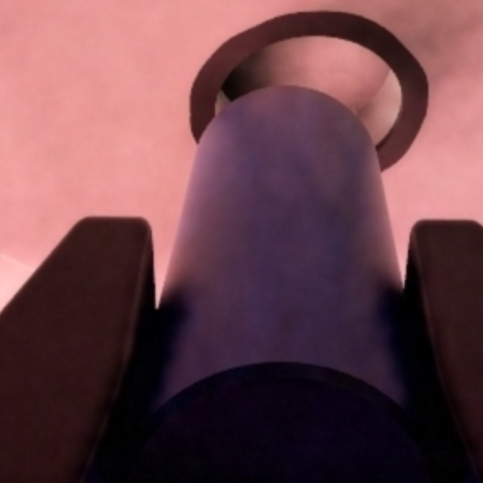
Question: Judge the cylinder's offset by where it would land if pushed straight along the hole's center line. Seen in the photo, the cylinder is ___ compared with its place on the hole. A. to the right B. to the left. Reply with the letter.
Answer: B

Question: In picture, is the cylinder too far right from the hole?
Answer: No

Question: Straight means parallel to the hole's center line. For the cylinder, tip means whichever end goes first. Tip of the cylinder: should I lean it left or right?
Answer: Left.

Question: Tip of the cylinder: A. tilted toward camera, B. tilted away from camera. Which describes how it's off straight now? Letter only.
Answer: B

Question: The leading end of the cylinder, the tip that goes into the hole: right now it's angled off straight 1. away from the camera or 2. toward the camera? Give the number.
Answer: 1
